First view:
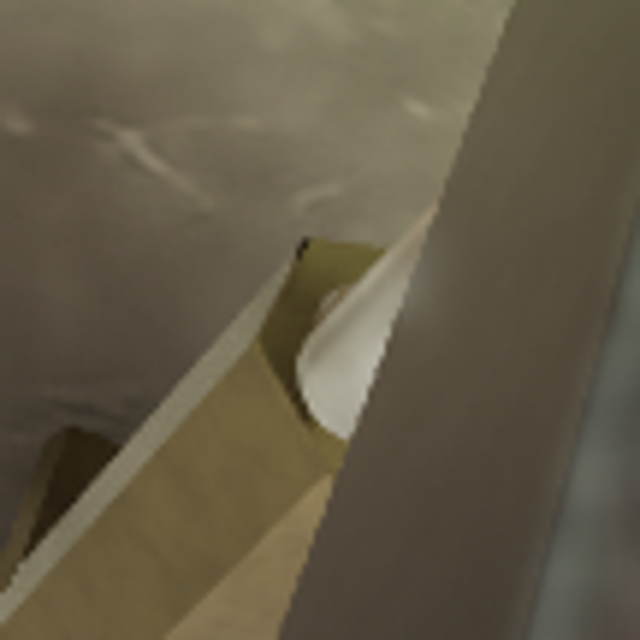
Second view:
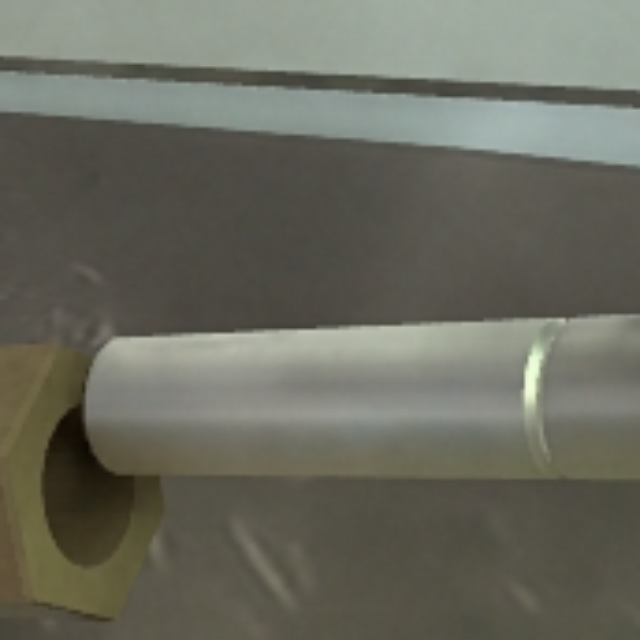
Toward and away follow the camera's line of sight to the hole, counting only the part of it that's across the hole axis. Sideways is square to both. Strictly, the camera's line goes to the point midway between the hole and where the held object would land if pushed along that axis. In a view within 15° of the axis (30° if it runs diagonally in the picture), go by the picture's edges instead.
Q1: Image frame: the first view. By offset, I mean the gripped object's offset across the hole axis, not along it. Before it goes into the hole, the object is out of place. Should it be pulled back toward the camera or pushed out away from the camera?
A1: Pushed out
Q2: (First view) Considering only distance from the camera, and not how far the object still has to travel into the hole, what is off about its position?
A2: It is too close to the camera
